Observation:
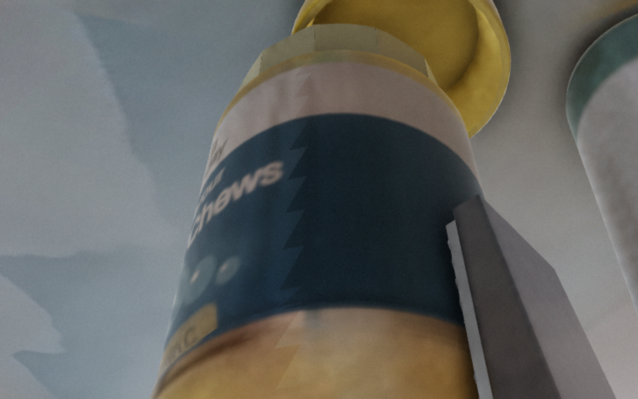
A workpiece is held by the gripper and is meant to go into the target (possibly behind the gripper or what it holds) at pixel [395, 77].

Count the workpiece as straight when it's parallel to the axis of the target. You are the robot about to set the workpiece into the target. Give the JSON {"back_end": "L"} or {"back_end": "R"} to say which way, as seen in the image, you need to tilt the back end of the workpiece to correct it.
{"back_end": "L"}
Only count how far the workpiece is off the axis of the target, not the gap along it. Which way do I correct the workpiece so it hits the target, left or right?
right
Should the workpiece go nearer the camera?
Yes
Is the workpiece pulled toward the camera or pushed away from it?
pushed
